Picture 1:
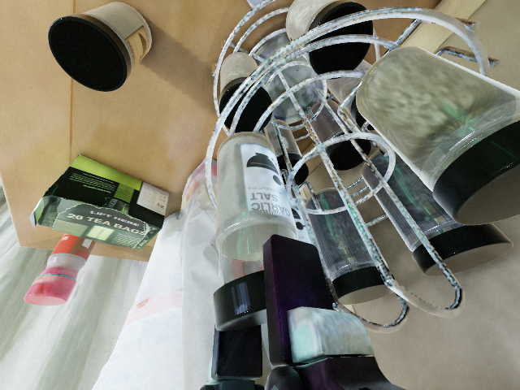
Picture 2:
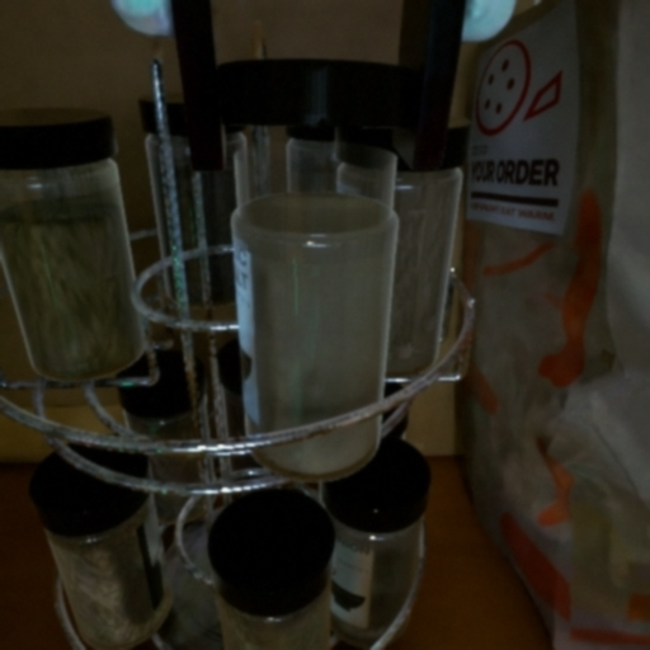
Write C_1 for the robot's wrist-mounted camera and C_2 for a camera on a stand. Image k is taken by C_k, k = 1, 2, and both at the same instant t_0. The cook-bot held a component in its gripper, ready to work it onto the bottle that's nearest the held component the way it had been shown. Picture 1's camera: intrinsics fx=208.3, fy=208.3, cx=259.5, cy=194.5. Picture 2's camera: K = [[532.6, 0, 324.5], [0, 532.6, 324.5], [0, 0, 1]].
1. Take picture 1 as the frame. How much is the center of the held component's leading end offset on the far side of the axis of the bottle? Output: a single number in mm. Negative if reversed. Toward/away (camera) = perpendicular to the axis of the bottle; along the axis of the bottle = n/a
0
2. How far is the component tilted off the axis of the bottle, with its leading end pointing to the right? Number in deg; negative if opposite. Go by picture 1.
-6
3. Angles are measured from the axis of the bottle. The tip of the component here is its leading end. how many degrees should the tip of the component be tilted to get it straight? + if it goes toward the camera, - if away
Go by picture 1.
-5°
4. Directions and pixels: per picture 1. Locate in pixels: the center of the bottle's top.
(257, 244)
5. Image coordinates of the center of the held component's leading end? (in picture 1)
(263, 285)
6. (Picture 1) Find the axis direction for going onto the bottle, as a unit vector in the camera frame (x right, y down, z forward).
[-0.12, -0.74, 0.67]
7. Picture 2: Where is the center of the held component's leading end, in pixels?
(314, 126)
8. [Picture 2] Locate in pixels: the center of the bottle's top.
(315, 210)
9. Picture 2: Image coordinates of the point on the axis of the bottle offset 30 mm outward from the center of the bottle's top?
(315, 82)
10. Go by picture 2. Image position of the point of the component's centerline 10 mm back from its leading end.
(314, 80)
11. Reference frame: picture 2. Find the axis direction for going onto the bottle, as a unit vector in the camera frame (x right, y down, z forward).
[-0.01, 0.88, 0.48]
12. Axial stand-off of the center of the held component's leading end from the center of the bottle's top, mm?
20 mm
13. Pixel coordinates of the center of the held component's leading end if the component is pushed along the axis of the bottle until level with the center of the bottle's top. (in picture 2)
(314, 210)
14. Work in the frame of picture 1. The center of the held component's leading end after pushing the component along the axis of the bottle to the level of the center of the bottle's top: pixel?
(258, 244)
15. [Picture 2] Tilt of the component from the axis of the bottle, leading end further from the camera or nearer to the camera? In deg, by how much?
8 degrees nearer
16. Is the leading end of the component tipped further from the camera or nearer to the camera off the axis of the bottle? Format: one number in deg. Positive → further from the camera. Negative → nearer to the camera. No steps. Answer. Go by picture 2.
-8
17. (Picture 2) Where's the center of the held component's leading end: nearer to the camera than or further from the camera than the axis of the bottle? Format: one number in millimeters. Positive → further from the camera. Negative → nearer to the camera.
0
